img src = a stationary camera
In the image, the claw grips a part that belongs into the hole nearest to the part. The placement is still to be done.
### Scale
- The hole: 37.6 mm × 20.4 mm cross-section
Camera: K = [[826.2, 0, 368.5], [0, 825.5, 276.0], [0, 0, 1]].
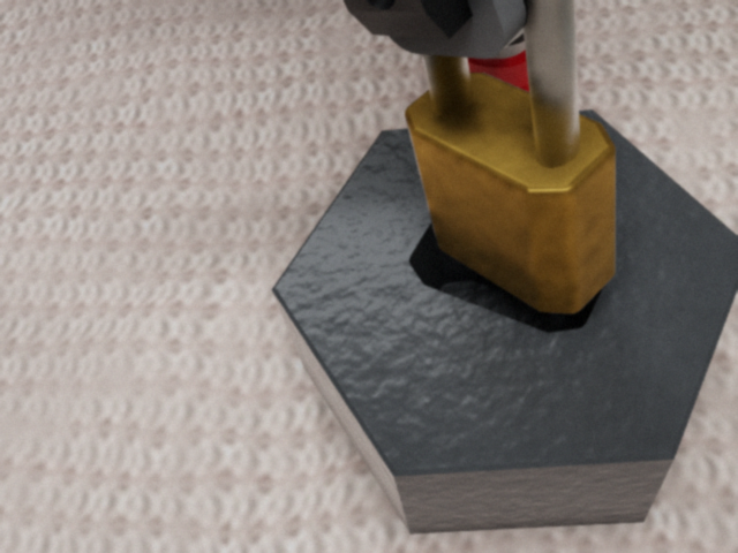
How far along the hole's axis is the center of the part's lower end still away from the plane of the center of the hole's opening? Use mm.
8 mm
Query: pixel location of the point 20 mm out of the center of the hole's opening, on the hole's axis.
(506, 206)
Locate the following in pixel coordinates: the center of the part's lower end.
(520, 251)
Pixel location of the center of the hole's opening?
(505, 268)
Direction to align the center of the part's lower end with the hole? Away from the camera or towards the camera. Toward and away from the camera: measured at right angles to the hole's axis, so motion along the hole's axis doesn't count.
away
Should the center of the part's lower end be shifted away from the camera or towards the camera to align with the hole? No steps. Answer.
away
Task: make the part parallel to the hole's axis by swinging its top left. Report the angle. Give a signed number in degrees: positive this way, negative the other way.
-6
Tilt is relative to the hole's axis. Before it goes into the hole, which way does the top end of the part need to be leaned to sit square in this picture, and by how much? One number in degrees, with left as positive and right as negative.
-6°
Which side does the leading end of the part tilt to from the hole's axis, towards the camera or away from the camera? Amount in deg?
towards, 5°
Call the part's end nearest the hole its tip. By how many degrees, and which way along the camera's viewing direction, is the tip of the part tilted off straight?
5° toward the camera
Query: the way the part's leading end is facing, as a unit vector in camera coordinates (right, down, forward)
[0.22, 0.62, 0.75]
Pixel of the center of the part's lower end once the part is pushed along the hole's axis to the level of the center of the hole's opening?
(519, 274)
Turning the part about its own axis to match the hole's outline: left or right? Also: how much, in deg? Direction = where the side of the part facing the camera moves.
right, 17°
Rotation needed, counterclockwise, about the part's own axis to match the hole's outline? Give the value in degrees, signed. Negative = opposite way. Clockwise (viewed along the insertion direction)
17
